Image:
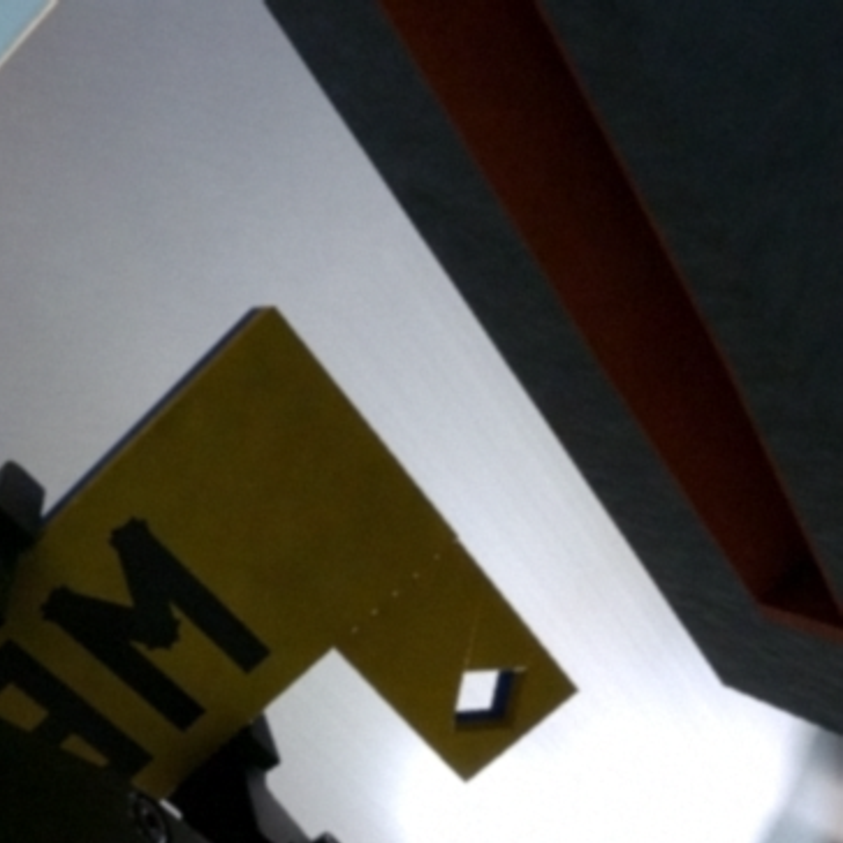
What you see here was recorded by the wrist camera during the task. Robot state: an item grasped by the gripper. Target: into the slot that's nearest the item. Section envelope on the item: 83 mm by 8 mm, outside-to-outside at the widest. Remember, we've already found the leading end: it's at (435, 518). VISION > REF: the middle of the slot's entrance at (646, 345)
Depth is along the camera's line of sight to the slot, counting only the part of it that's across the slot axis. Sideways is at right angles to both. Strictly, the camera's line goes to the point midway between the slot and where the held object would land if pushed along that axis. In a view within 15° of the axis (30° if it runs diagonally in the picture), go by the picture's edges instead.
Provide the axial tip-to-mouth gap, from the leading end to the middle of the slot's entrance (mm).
15.4
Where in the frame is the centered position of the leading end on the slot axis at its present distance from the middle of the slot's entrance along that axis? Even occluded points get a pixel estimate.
(531, 460)
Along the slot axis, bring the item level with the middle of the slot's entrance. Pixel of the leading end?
(510, 442)
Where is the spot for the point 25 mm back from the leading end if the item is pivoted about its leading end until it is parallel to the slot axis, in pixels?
(315, 638)
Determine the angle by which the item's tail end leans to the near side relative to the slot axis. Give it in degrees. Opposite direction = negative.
-3
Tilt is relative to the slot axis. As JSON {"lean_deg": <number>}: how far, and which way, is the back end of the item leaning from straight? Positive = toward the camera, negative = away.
{"lean_deg": -3}
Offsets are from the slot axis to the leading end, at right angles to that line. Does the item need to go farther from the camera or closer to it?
Closer to the camera, by 34.7 mm.
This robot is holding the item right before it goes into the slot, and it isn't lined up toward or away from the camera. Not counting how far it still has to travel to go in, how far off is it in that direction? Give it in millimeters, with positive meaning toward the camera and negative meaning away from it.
-34.7 mm
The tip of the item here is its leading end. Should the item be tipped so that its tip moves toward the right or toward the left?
Its tip should move toward the left.
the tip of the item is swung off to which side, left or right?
right
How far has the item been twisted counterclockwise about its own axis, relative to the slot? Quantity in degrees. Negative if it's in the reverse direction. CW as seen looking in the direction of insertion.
1
